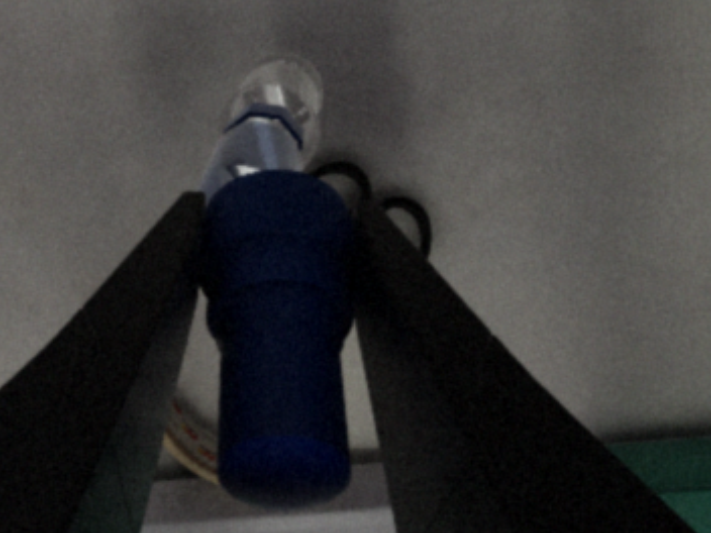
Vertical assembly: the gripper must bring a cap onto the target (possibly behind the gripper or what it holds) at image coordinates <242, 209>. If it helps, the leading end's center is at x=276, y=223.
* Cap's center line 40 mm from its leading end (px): x=282, y=442
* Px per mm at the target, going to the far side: 4.5
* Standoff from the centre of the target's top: 0.74 cm
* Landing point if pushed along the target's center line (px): x=279, y=207

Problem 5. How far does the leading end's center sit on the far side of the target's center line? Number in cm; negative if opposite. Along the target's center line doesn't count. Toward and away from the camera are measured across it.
-0.25

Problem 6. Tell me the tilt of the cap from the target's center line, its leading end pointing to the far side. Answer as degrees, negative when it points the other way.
-21

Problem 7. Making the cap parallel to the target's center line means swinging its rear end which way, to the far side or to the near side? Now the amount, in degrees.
Near side, 21°

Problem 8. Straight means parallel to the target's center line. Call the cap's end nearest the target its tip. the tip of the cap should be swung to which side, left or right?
right

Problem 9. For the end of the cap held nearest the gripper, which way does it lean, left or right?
right
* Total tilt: 23°
